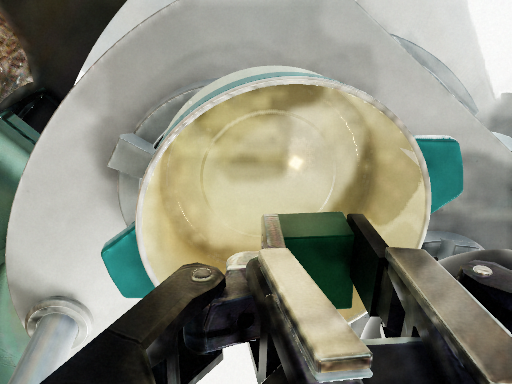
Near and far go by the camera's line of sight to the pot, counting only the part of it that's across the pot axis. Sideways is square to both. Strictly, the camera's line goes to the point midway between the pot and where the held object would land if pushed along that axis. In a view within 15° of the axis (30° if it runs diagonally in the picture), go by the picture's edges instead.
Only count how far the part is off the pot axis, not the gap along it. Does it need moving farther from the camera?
No.
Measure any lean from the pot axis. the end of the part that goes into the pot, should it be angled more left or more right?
left
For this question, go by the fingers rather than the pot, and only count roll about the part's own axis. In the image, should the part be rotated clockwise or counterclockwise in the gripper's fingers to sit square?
clockwise
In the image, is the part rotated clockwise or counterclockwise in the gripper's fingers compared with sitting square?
counterclockwise
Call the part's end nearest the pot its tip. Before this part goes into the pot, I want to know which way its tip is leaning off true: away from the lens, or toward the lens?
Away from the lens
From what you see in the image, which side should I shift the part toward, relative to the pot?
The left
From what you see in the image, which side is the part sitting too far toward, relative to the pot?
The right
